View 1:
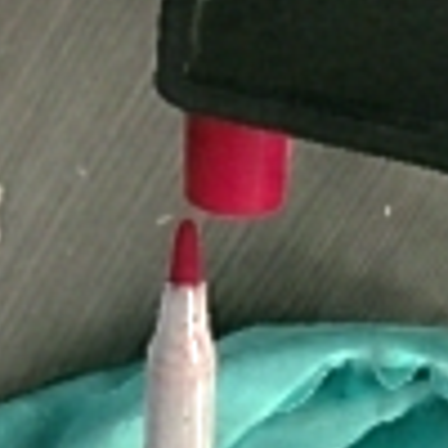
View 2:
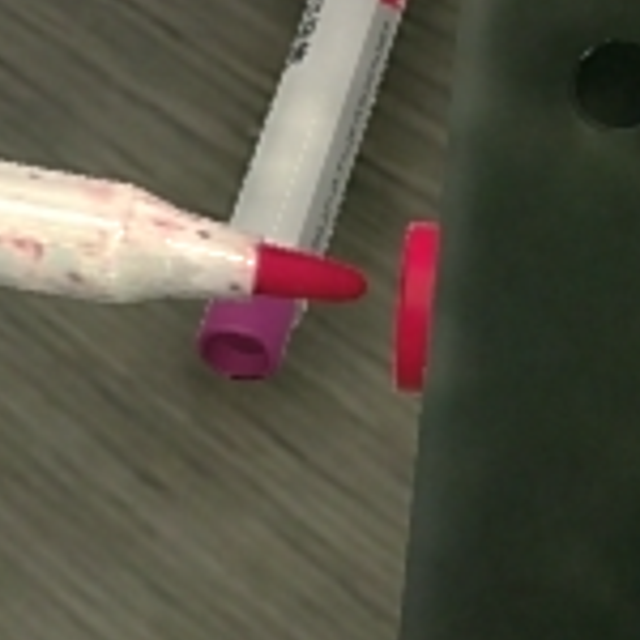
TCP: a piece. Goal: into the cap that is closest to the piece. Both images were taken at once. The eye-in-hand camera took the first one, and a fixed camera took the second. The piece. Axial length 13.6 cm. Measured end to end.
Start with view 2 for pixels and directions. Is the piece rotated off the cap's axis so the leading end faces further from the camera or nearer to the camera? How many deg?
further, 2°
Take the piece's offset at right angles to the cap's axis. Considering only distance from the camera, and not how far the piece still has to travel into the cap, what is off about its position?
It is too far from the camera
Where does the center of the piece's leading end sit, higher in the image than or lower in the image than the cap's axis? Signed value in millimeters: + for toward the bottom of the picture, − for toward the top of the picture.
-1
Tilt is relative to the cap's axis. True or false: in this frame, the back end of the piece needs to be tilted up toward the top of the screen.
False
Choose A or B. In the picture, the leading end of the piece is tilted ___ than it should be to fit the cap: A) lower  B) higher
A
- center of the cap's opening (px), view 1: [233, 199]
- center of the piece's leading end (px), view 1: [187, 218]
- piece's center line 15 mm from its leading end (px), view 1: [182, 346]
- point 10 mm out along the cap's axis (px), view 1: [228, 285]
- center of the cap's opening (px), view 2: [402, 307]
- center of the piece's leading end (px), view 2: [366, 287]
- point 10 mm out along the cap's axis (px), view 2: [241, 293]
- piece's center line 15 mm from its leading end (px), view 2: [139, 247]
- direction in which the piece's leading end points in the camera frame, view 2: [0.94, 0.18, -0.29]
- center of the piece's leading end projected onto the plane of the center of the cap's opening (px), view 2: [407, 291]
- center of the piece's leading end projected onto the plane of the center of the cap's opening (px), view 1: [188, 195]
